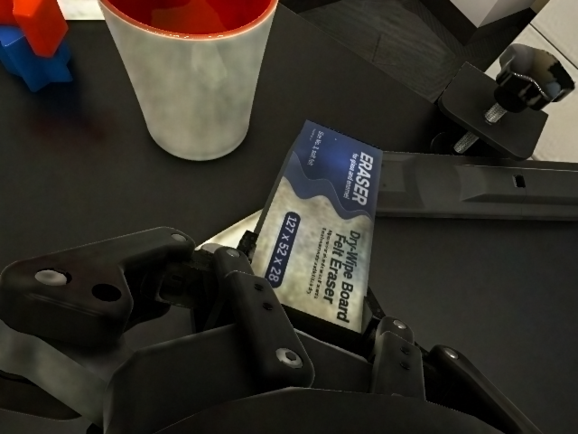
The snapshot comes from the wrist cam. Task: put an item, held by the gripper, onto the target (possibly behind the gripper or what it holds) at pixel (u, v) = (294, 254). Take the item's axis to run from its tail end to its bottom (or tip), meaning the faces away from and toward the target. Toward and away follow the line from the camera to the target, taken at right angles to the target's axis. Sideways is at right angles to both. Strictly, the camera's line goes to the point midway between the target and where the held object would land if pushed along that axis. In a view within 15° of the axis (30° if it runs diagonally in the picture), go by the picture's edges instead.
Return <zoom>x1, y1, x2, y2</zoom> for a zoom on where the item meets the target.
<zoom>180, 40, 540, 400</zoom>
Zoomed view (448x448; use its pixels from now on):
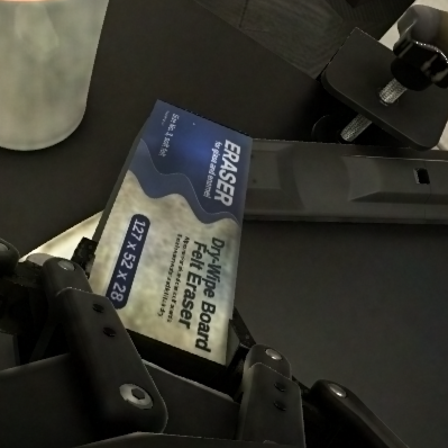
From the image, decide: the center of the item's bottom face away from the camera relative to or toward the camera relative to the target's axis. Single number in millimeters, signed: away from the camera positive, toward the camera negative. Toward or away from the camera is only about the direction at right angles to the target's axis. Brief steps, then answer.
Bottom at [156, 242], target at [142, 267]
Gap along the axis ≈ 33.1 mm
Pushed straight on, it lands at [142, 266]
Its miss has a component of 0.8 px away from the camera
Scale that way ≈ 1.82 px/mm
Offset = 0.8 / 1.82 = 0.4 mm
Final answer: 0.4
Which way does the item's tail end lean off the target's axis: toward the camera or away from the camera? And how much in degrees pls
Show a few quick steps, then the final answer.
If it were straight, the item would be seen about 25° from end-on
It's seen about 42° from end-on
Its tail end leans 42 - 25 = 17° away from the camera, so its bottom points toward the camera
Final answer: Away, 17°
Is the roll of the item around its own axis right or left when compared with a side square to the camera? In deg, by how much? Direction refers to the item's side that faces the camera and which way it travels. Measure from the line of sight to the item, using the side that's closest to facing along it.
Right, 9°
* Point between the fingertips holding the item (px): [148, 288]
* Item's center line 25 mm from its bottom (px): [176, 206]
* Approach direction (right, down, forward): [-0.17, 0.42, 0.89]
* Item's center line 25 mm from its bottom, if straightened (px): [169, 219]
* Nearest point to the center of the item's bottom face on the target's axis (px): [155, 243]
